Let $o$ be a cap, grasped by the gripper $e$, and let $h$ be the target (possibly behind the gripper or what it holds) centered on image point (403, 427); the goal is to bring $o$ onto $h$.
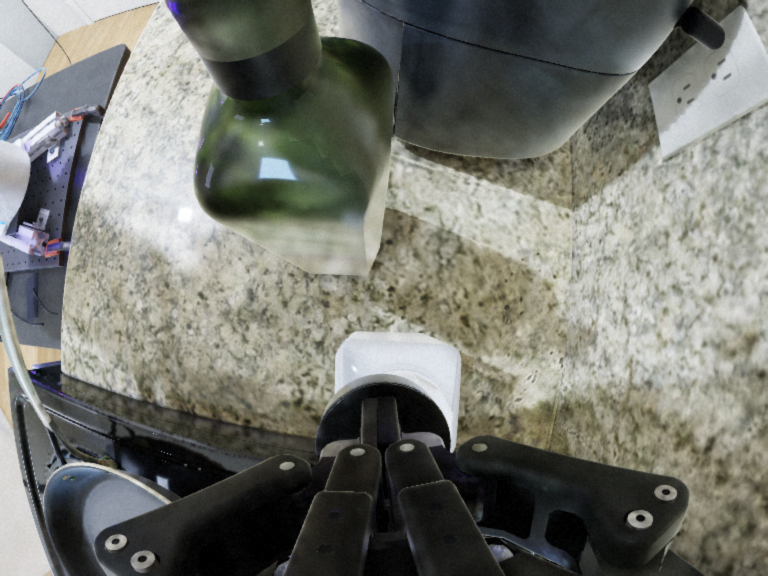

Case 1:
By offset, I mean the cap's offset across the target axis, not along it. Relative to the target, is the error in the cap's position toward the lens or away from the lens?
Toward the lens
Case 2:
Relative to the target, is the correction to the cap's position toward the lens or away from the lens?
Away from the lens
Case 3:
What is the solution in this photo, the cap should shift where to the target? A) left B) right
B
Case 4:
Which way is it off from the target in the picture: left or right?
Left
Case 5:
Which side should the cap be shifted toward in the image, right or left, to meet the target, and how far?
Right, 10.7 mm
